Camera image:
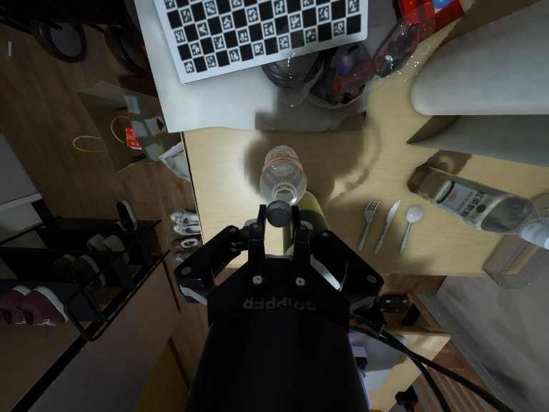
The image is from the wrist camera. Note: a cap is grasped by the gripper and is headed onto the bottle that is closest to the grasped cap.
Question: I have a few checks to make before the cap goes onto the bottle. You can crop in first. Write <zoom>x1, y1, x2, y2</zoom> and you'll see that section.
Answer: <zoom>240, 150, 340, 250</zoom>
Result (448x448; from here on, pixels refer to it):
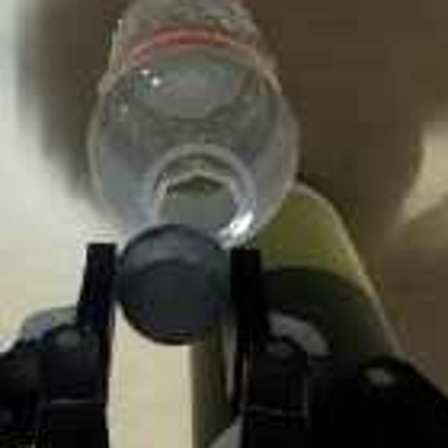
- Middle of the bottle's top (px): (199, 213)
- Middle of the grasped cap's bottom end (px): (174, 277)
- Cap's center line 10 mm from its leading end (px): (173, 300)
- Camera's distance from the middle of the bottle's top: 20.6 cm
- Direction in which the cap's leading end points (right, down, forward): [0.03, -0.51, 0.86]
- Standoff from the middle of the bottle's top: 15.4 mm
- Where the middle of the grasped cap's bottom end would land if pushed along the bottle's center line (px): (174, 249)
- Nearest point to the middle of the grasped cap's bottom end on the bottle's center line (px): (200, 239)
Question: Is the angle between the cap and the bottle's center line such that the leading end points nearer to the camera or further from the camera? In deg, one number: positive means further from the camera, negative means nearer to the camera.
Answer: -4.2
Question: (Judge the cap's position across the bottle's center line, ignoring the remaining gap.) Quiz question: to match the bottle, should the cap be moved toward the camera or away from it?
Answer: Toward it
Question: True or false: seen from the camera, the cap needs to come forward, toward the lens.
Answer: True
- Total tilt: 4.2°
